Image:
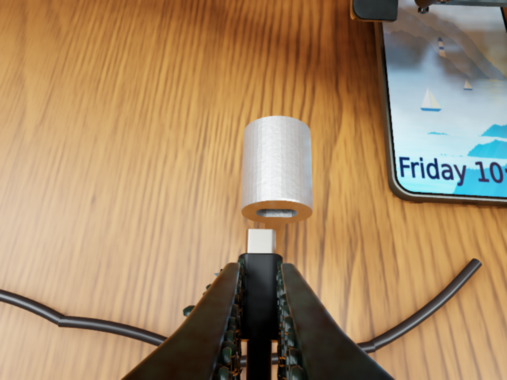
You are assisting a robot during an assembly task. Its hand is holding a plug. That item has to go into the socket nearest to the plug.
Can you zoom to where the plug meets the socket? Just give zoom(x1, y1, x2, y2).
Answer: zoom(140, 120, 400, 380)
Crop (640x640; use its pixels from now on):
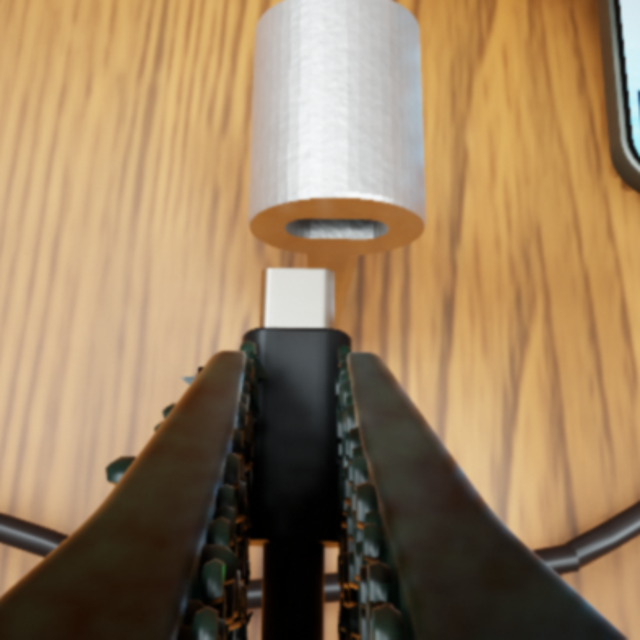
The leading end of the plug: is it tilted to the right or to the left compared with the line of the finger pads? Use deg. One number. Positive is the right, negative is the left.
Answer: 0
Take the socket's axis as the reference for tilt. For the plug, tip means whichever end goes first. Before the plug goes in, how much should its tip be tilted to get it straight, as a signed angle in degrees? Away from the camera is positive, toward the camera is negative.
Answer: -4°
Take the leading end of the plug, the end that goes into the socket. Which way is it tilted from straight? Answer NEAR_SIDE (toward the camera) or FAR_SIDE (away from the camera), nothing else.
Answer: FAR_SIDE
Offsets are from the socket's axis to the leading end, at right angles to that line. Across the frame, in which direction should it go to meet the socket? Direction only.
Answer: right
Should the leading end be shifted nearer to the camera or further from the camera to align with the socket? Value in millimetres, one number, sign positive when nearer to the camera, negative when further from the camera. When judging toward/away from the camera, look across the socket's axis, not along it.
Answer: -7.3
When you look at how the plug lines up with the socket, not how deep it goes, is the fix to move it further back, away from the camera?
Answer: Yes
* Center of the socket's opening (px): (336, 229)
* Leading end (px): (297, 271)
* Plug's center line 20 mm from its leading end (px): (295, 452)
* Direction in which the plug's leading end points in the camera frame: [0.02, -0.89, 0.46]
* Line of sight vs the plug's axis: 69°
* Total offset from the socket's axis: 8.6 mm
